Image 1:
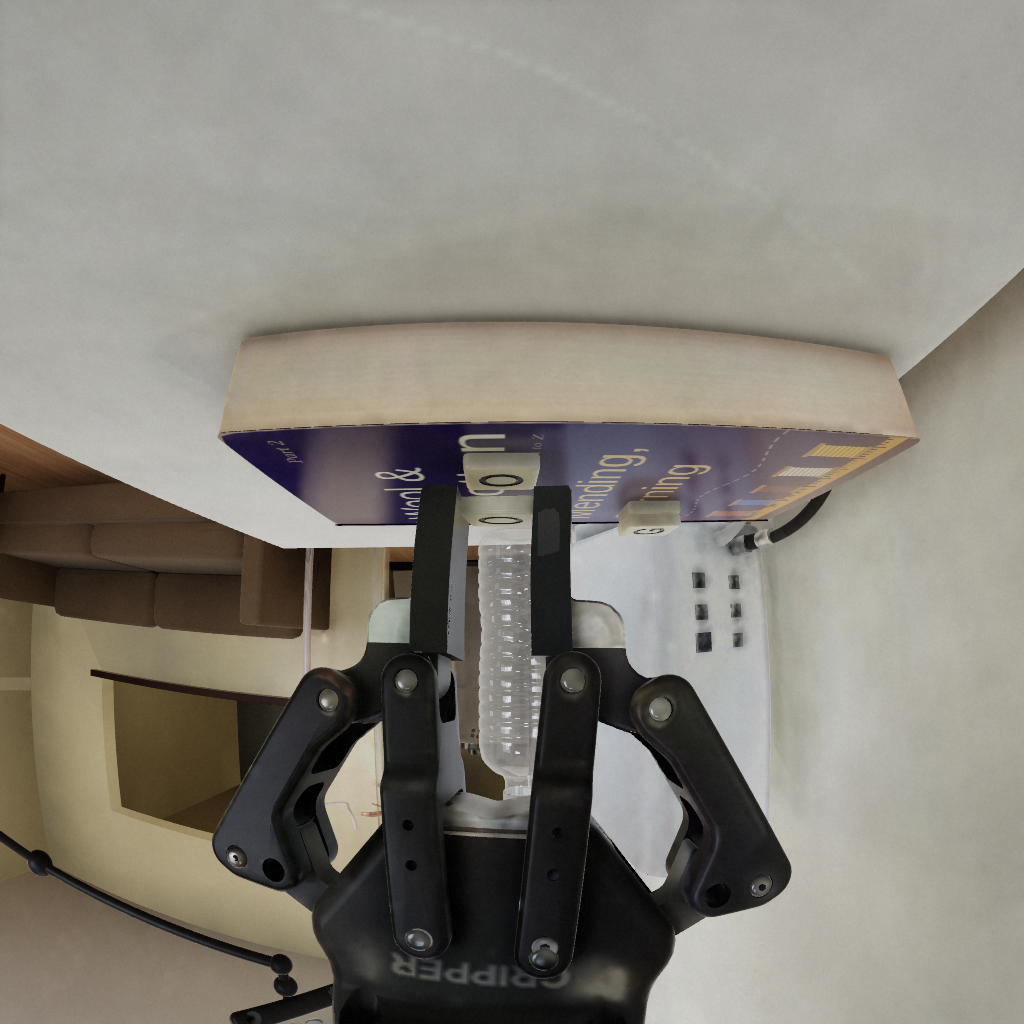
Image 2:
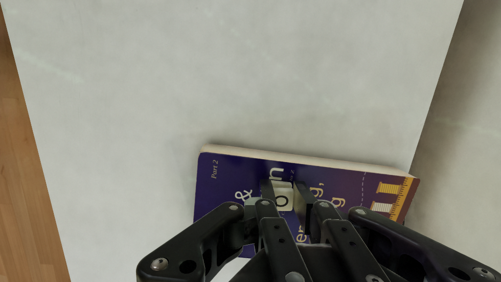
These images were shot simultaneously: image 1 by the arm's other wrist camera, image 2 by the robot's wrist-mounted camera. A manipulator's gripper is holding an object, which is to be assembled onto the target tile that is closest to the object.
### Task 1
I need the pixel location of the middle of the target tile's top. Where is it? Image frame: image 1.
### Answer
(501, 480)
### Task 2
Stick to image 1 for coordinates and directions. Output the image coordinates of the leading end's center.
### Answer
(501, 504)
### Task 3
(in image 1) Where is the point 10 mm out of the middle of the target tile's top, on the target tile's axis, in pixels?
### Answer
(501, 517)
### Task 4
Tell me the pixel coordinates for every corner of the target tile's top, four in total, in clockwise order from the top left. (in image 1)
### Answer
(462, 469), (541, 468), (535, 490), (466, 491)
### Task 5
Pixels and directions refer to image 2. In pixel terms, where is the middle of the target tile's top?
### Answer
(279, 193)
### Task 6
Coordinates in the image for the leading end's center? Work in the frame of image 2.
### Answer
(280, 197)
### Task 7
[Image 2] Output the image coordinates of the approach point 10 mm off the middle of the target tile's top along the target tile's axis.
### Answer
(281, 200)
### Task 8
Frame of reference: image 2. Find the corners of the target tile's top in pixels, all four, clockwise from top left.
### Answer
(269, 182), (292, 184), (288, 204), (265, 202)
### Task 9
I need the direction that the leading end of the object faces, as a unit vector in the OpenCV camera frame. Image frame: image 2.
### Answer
[0.00, -0.35, 0.94]
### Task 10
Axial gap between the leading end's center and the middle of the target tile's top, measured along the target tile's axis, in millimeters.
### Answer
6 mm
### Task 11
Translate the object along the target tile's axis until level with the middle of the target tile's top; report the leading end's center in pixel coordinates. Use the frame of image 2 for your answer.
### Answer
(279, 193)
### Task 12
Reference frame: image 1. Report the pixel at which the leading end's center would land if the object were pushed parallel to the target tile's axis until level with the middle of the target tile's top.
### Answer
(501, 480)
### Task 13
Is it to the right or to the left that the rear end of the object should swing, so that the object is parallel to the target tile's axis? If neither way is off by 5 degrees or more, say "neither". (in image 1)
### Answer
neither
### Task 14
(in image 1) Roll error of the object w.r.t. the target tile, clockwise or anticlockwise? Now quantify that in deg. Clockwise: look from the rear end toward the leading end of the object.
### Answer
Anticlockwise, 8 degrees
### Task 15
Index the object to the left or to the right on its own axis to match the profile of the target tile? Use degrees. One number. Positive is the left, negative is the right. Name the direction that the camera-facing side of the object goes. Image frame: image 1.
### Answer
-8
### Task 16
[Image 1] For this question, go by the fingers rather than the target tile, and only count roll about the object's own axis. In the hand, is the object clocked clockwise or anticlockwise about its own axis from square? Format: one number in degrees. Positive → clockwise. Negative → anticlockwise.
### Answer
-2
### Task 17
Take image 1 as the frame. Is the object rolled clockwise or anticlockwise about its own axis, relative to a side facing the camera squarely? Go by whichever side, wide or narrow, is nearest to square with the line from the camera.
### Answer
Anticlockwise
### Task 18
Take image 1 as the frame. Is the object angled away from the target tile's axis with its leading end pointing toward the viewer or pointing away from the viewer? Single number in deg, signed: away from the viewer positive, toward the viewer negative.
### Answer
-3
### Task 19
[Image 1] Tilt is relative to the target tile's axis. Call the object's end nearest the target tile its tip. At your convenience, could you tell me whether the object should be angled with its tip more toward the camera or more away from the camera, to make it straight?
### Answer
Away
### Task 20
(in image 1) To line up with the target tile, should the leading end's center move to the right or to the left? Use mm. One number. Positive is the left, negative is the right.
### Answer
0
